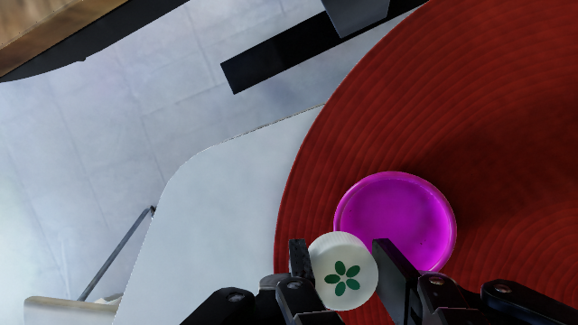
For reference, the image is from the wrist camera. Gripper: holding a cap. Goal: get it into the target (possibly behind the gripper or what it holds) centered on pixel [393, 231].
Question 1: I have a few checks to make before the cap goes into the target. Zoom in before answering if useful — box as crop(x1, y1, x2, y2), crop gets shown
crop(180, 15, 490, 325)
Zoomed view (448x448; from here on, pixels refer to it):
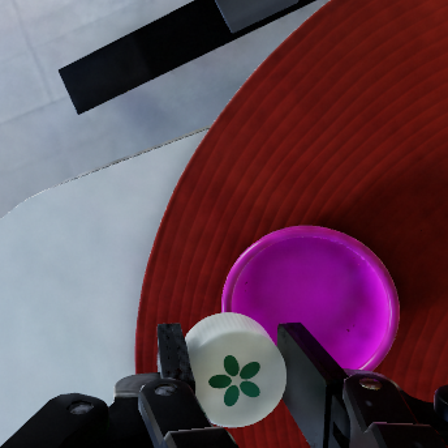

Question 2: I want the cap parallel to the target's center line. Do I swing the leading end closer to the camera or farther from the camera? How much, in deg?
closer, 2 degrees

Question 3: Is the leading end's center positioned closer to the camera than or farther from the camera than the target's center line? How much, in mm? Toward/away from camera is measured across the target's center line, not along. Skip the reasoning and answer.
farther, 6.9 mm

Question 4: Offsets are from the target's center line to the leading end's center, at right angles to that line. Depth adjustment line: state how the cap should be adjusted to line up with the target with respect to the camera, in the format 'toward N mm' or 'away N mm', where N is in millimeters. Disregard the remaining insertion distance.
toward 6.9 mm

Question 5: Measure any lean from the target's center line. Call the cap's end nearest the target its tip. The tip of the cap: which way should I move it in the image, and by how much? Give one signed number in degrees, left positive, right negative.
-16°

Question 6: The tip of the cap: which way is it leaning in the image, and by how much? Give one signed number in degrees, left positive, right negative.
16°

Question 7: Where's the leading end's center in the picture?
(225, 357)

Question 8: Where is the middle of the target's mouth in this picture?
(307, 312)

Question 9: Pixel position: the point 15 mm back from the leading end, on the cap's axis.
(235, 379)

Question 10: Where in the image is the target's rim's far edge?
(304, 385)

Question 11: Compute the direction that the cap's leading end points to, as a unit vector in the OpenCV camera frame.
[-0.07, -0.15, 0.99]

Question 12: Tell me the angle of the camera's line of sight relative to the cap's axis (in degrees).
25 degrees

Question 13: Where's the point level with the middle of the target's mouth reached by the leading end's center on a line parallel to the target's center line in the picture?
(232, 326)
